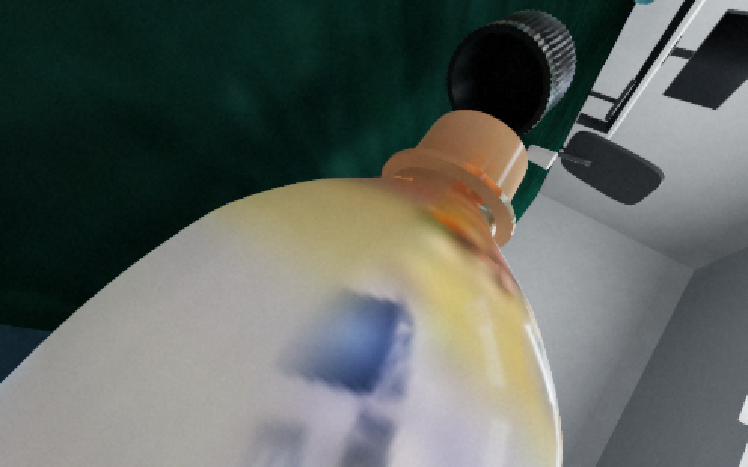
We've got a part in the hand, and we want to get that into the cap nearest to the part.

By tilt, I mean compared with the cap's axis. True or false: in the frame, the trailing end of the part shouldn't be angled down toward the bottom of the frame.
True
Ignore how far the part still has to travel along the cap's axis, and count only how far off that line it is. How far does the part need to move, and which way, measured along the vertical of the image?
10.1 mm toward the top
